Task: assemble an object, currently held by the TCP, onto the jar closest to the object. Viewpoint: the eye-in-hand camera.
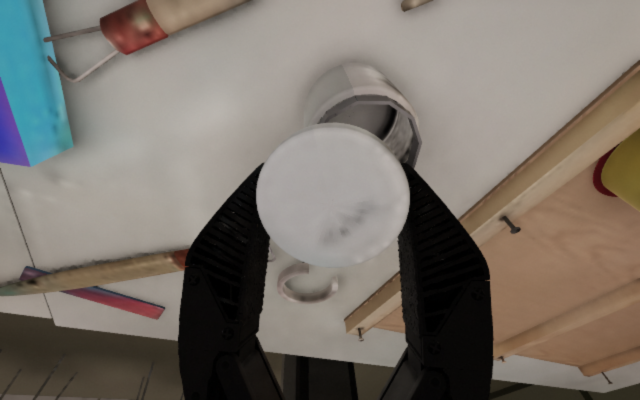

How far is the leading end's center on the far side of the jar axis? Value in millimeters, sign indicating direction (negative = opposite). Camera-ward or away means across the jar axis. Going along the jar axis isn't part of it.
+1
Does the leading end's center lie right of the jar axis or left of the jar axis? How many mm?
18 mm left
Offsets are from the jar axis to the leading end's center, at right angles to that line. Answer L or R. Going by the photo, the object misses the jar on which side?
L
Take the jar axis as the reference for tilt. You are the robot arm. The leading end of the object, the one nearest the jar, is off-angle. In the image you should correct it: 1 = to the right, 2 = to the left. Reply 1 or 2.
2
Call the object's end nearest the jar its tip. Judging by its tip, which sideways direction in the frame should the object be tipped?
Left
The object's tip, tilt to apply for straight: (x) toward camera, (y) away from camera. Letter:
x
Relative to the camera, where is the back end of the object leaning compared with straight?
Toward the camera
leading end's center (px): (332, 195)
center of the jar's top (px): (365, 156)
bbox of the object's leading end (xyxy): [262, 122, 405, 254]
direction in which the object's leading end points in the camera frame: [0.09, -0.41, 0.91]
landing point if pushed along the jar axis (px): (328, 166)
